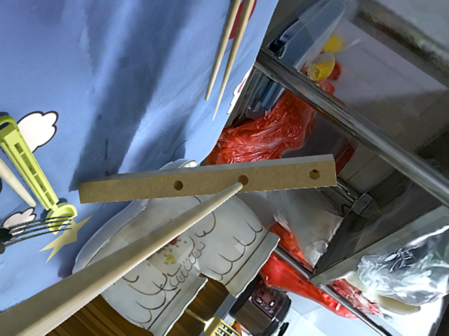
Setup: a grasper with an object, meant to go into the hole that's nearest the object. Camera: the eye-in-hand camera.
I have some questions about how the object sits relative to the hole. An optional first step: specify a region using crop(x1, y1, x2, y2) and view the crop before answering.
crop(180, 130, 280, 230)
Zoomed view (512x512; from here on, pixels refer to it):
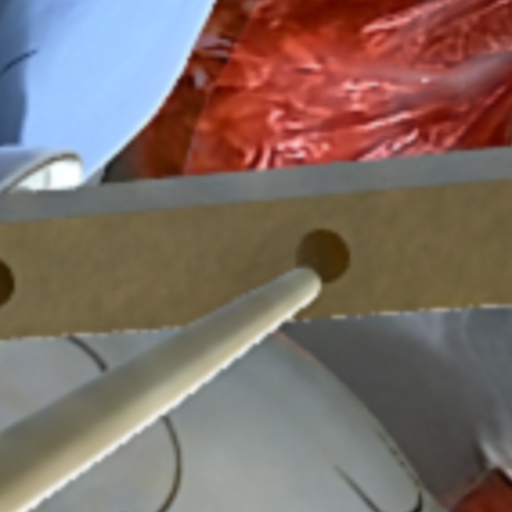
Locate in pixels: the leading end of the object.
(307, 281)
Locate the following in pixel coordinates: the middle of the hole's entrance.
(322, 256)
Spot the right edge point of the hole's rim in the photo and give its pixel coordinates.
(350, 257)
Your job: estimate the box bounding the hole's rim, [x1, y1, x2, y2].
[295, 229, 349, 283]
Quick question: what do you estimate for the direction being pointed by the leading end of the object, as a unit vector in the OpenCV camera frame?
[0.31, -0.13, 0.94]
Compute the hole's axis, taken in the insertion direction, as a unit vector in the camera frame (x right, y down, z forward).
[0.25, -0.10, 0.96]
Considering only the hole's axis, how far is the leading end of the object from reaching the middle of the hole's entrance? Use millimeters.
Can't tell exactly from nearly end-on: about 15 to 40 mm. A look from the side would settle it.
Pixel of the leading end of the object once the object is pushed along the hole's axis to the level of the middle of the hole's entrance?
(348, 253)
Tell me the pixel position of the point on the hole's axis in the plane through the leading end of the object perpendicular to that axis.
(279, 284)
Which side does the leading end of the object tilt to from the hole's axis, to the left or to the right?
Right
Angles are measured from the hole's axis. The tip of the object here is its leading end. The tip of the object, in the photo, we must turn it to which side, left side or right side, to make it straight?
left
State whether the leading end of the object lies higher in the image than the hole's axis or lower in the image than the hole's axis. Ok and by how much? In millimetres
Higher, 0.5 mm
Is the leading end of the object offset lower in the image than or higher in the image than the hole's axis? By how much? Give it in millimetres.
Higher, 0.5 mm
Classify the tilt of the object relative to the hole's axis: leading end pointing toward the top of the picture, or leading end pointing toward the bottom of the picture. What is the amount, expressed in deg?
Up, 1.4 degrees
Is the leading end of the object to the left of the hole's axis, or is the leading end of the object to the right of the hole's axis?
Right
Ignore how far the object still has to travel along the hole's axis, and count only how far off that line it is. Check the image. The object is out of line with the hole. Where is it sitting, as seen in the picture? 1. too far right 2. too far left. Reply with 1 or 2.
1
